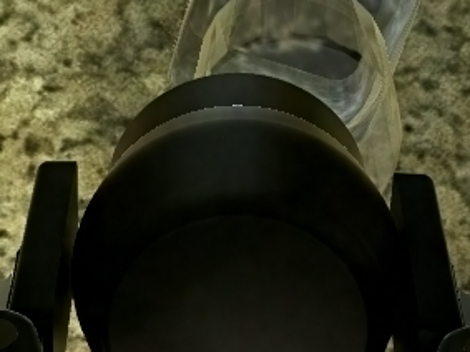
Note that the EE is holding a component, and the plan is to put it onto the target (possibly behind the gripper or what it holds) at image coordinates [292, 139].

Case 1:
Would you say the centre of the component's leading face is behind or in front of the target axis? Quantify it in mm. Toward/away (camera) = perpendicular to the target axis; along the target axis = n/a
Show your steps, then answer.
Leading end at [236, 192], target at [292, 139]
Gap along the axis ≈ 22.8 mm
Pushed straight on, it lands at [242, 139]
Its miss has a component of 3.5 px away from the viewer
Scale that way ≈ 4.53 px/mm
Offset = 3.5 / 4.53 = 0.8 mm
Answer: behind, 0.8 mm
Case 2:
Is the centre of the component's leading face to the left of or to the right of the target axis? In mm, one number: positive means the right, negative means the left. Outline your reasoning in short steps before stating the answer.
Leading end at [236, 192], target at [292, 139]
Gap along the axis ≈ 22.8 mm
Pushed straight on, it lands at [242, 139]
Its miss has a component of 49.9 px to the left
Scale that way ≈ 4.94 px/mm
Offset = 49.9 / 4.94 = 10.1 mm
Answer: -10.1
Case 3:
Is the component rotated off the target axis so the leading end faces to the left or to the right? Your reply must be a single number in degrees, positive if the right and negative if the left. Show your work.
Leading end at [236, 192]
30 mm back along its center line: [237, 284]
If it were straight, that would be at [226, 283]
The difference has a component of 10.7 px to the right
At about 6.34 px/mm, that's 10.7 / 6.34 = 1.7 mm
Its tail end leans asin(1.7 / 30) = 3° that way, so its leading end points to the left
Answer: -3
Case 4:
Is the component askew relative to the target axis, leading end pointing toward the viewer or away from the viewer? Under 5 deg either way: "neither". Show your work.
Leading end at [236, 192]
30 mm back along its center line: [237, 284]
If it were straight, that would be at [226, 283]
The difference has a component of 0.7 px away from the viewer
At about 5.6 px/mm, that's 0.7 / 5.6 = 0.1 mm
Its tail end leans asin(0.1 / 30) = 0° that way
Answer: neither
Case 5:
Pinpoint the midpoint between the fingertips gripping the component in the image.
[236, 200]
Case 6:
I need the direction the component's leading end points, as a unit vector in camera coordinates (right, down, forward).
[0.00, -0.27, 0.96]
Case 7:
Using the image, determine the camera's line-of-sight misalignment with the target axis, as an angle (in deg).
25 deg
